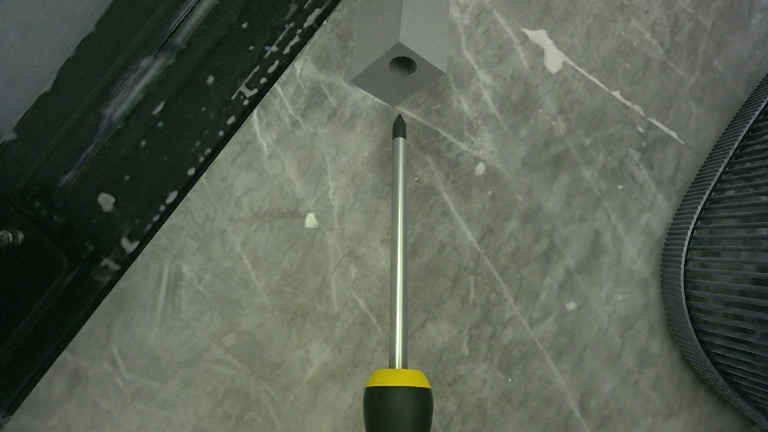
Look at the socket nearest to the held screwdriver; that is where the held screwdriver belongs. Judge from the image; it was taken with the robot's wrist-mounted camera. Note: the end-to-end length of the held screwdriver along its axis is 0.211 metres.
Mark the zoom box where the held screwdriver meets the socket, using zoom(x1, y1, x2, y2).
zoom(320, 20, 470, 170)
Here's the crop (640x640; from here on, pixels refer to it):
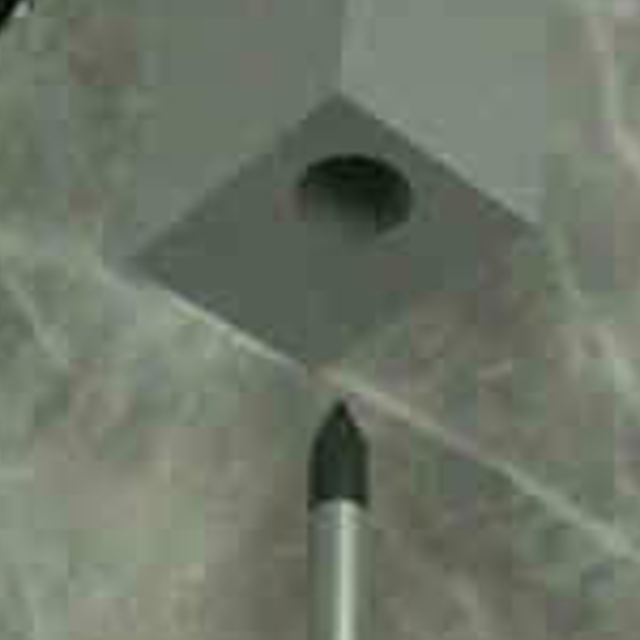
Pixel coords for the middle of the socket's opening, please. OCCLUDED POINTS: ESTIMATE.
(353, 198)
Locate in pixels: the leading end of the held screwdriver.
(339, 402)
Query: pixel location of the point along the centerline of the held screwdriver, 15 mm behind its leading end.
(339, 528)
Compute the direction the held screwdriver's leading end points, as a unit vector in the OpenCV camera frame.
[0.02, -0.90, 0.44]
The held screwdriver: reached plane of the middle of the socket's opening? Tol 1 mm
No
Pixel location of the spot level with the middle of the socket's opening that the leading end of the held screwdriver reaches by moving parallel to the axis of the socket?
(354, 244)
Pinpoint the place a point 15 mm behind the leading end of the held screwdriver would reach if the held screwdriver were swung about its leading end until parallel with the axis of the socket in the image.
(327, 535)
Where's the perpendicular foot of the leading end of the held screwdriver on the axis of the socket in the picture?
(337, 360)
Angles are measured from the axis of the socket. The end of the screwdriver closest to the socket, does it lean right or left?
It leans left.
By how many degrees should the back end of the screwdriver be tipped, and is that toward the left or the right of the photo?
4°, toward the left.
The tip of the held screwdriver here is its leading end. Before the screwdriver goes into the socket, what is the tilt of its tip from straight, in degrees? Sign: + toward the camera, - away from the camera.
-5°
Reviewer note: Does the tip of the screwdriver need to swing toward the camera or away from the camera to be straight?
The tip needs to swing 5° toward the camera.
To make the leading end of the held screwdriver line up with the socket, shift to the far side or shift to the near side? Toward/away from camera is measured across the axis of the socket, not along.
Near side
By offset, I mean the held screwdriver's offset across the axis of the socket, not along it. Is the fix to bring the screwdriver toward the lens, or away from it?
Toward the lens, 6.7 mm.
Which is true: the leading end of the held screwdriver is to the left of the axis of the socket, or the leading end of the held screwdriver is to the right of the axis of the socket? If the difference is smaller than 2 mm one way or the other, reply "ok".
ok
